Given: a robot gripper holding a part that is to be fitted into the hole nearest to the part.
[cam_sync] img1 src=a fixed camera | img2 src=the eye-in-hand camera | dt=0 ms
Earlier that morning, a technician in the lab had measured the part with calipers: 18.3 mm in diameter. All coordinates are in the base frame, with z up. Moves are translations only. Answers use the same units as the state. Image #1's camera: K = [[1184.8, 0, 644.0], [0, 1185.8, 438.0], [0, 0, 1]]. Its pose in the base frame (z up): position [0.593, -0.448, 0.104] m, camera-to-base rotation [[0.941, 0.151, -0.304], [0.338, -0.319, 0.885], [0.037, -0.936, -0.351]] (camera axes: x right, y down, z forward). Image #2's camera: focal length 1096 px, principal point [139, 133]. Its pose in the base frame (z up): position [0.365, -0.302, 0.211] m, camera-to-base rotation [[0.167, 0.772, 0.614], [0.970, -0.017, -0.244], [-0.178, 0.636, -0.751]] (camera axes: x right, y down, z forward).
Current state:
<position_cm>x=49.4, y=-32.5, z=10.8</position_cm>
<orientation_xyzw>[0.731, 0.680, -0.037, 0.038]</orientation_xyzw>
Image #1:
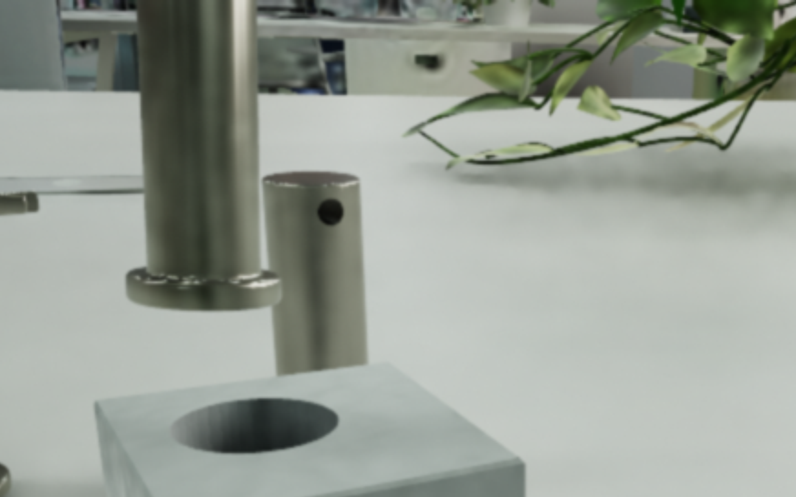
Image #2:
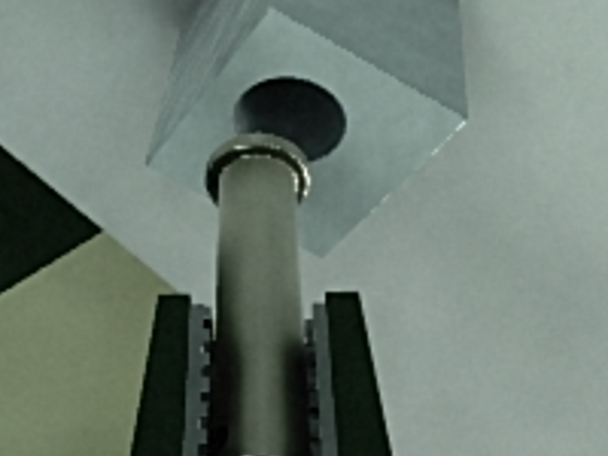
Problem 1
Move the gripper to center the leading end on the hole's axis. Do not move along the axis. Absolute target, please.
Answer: x=49.7, y=-32.1, z=10.8

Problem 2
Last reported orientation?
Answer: [0.731, 0.680, -0.037, 0.038]
